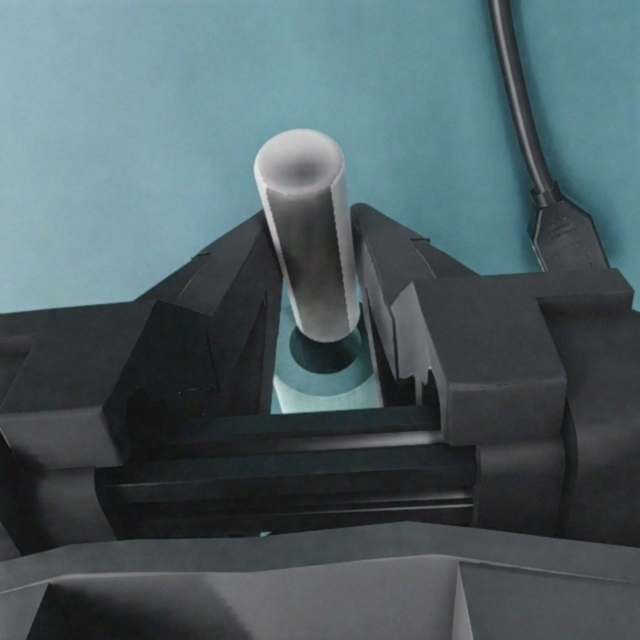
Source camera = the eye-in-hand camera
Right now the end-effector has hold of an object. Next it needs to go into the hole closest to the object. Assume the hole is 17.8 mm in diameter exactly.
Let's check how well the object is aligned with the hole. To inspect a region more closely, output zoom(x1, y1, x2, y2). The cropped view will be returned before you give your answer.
zoom(220, 100, 500, 380)
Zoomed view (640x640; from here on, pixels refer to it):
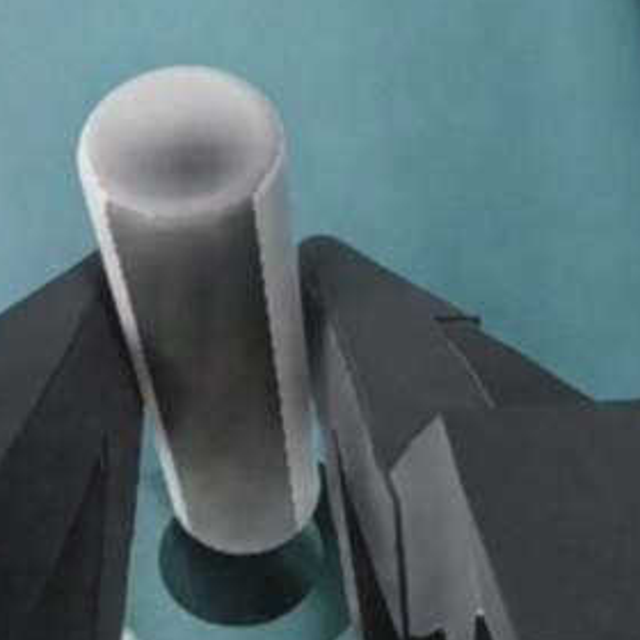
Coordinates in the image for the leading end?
(246, 494)
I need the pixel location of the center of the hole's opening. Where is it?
(240, 554)
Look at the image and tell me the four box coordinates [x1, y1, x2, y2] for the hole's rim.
[157, 485, 322, 627]
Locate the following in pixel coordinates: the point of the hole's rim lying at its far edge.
(231, 484)
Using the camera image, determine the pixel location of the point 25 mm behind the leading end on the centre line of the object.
(225, 371)
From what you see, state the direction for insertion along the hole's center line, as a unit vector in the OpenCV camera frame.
[0.07, 0.51, 0.86]
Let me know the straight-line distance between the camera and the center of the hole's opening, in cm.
16.9 cm
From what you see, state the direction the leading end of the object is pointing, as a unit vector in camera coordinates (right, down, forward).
[0.09, 0.46, 0.88]
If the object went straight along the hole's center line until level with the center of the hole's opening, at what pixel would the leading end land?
(247, 500)
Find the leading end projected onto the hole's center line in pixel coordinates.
(239, 548)
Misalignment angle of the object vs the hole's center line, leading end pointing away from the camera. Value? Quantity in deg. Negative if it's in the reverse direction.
+3
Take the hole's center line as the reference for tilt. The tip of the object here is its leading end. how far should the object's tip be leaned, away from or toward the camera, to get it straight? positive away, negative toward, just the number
-3°
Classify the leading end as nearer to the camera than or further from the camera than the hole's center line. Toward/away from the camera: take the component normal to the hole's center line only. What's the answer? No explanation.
further
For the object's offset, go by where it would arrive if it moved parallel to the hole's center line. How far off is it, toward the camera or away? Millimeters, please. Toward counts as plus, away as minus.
-7 mm
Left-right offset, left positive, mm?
-2 mm
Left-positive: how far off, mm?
-2 mm
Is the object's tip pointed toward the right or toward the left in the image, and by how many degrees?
Toward the right, 2°
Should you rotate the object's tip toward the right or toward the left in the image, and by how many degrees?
Toward the left, 2°
